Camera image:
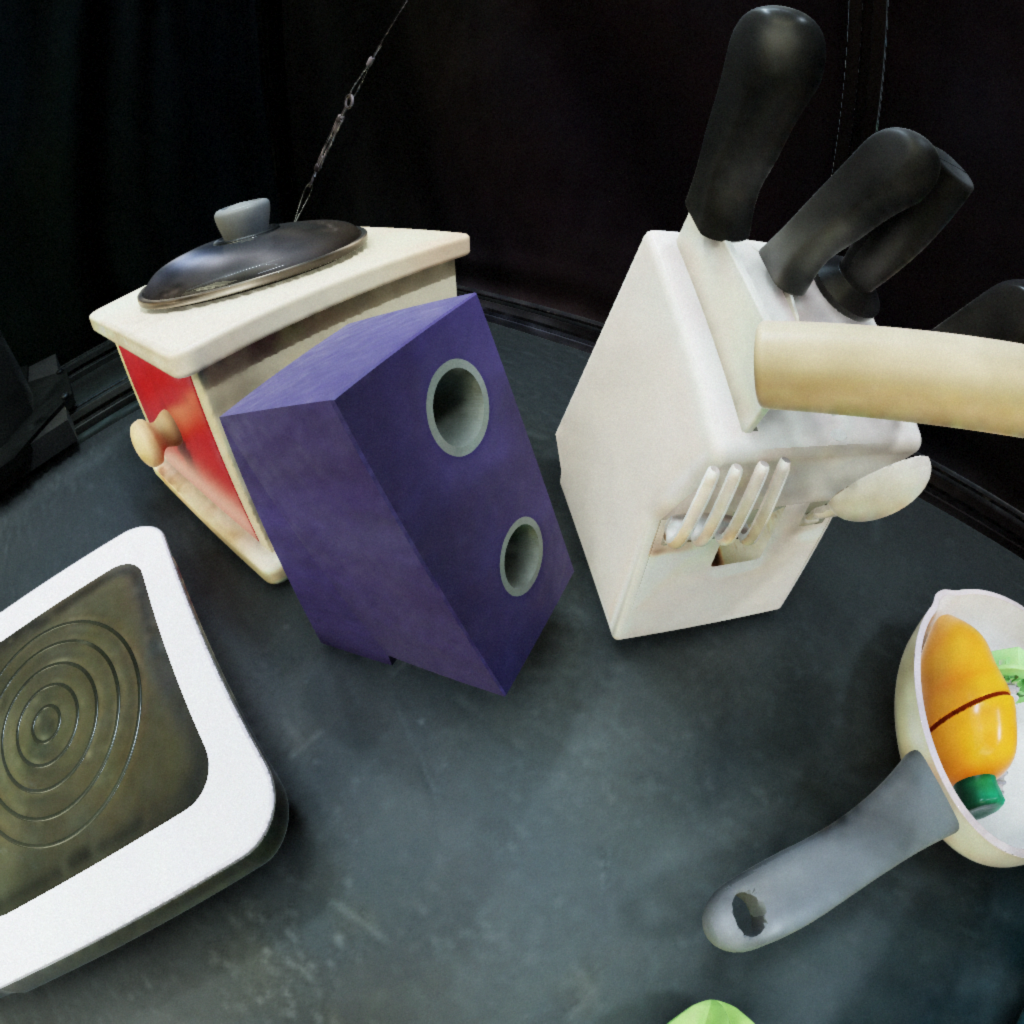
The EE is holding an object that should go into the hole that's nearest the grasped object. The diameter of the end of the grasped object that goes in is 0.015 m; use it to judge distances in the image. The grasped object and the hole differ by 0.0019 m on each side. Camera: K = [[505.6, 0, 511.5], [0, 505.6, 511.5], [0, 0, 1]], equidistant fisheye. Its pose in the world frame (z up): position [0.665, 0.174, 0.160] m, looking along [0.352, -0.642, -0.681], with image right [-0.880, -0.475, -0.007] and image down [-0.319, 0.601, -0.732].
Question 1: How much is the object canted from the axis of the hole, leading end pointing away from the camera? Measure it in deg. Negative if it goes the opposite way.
1
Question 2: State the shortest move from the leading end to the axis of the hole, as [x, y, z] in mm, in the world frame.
[-2.4, -1.5, -7.5]
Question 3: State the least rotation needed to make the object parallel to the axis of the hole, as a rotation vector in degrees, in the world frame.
[1, 1, 2]
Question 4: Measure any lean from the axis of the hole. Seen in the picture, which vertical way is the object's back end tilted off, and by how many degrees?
Down, 2°
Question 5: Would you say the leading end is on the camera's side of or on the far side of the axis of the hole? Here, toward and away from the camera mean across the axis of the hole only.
Camera's side
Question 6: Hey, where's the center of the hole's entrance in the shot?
(460, 407)
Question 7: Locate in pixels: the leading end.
(758, 364)
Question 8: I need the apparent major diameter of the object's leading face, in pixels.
88 px
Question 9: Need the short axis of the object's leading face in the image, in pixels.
10 px
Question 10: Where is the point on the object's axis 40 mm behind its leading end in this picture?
(987, 384)
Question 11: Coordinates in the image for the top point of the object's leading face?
(757, 320)
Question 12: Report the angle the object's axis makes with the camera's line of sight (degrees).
83 degrees
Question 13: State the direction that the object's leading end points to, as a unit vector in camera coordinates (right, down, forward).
[-0.82, -0.11, 0.56]
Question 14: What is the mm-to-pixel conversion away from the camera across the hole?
2.7
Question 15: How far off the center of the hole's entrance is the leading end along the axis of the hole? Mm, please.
66.2 mm
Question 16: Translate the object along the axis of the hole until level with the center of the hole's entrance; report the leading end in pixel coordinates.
(445, 379)
